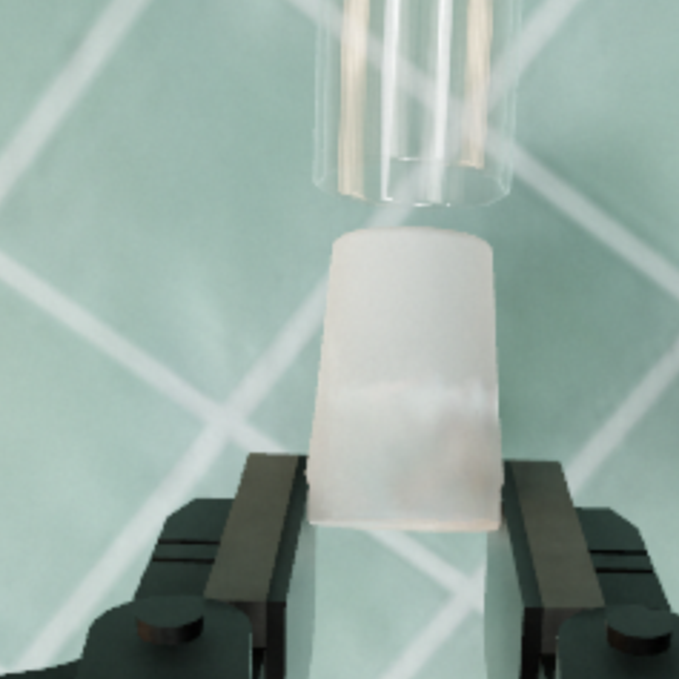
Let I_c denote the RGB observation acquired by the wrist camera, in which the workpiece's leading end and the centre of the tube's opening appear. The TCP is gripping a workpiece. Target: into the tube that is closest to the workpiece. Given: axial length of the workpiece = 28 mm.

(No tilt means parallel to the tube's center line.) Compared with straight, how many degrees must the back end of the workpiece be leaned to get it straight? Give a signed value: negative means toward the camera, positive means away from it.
+29°
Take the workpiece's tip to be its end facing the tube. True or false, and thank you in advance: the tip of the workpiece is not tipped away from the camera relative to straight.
False
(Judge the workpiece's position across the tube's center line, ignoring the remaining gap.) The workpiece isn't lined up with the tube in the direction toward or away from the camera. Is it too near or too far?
Too near
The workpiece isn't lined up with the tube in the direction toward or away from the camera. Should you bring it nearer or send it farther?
Farther
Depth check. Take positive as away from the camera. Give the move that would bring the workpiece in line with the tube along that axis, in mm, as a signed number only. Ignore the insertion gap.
+3.1
